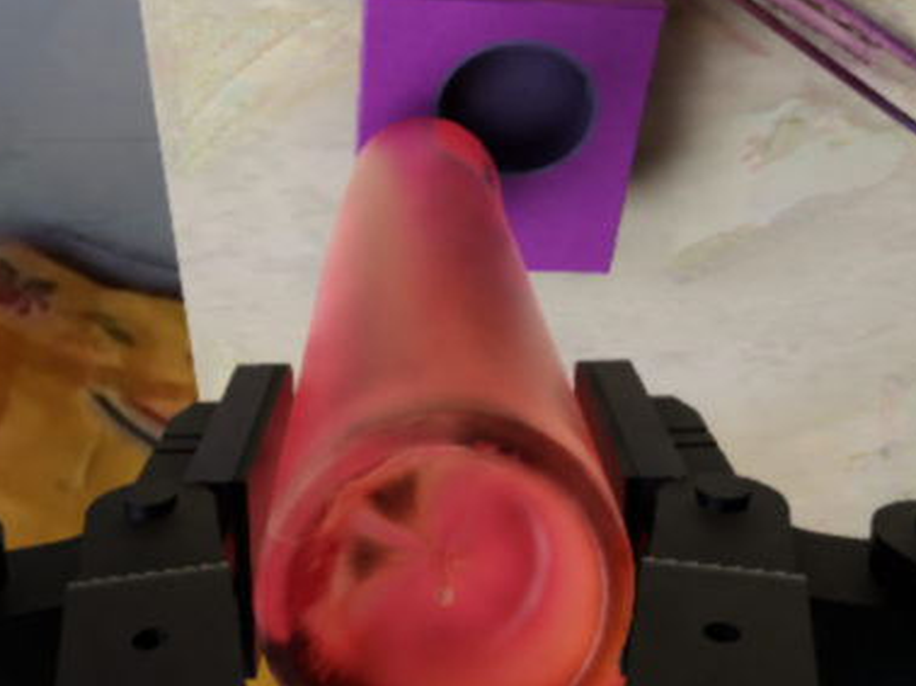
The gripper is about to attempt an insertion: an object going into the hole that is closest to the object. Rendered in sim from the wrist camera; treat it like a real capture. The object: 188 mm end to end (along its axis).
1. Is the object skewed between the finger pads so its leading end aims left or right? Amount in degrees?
1.4° left

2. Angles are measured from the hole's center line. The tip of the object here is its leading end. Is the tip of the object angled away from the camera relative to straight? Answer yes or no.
yes

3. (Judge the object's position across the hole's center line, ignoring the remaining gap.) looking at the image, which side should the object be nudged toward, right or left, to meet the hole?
right

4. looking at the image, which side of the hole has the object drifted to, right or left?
left

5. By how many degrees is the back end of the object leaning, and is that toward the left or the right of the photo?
1.9°, toward the right.

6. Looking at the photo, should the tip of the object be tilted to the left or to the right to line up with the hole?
To the right.

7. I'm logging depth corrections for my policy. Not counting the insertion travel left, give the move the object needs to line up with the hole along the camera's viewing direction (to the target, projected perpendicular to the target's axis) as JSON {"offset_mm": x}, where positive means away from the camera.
{"offset_mm": -14}

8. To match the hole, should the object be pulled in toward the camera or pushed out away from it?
Pulled in

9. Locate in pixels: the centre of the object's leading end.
(424, 188)

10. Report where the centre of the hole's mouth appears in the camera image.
(515, 111)

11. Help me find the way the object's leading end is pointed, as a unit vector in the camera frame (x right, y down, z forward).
[-0.02, -0.18, 0.98]

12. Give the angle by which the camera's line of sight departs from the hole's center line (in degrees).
33.4

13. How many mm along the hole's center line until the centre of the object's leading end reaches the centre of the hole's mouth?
8 mm

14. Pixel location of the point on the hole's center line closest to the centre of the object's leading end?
(519, 130)

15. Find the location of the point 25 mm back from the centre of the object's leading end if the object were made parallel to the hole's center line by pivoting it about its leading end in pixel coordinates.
(428, 252)

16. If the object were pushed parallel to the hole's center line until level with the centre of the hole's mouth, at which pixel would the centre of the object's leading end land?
(423, 169)
